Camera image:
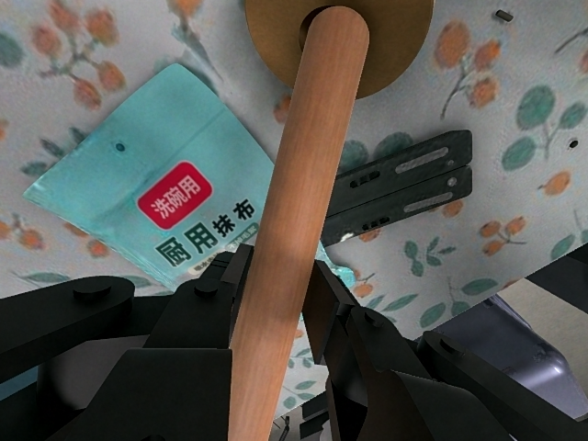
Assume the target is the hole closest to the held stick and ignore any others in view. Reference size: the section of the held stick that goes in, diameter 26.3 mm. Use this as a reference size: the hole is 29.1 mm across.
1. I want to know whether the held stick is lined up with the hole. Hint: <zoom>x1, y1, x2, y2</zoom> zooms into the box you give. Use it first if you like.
<zoom>200, 0, 490, 290</zoom>
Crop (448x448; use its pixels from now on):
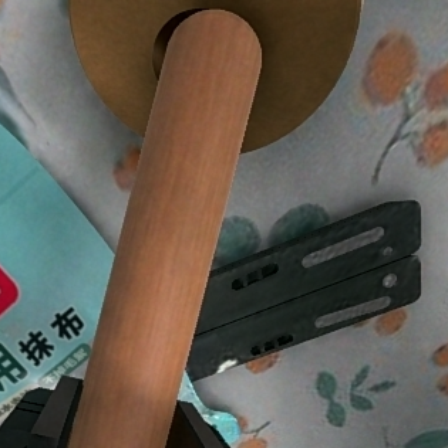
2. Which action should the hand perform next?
Tilt the held stick's rear end 5.0° to the near side, pivoting on its leading end. Shift the held stick 3.3 mm left and 6.4 mm to the far side. Then slide it straight in.
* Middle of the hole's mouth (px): (200, 66)
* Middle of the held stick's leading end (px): (214, 54)
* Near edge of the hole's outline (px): (212, 9)
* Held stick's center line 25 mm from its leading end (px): (192, 145)
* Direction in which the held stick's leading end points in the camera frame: [0.24, -0.97, -0.04]
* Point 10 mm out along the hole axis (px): (192, 98)
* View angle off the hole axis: 43.9°
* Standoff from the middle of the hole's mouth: 2.3 mm
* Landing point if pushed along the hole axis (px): (216, 47)
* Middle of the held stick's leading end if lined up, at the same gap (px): (198, 73)
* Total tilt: 5.1°
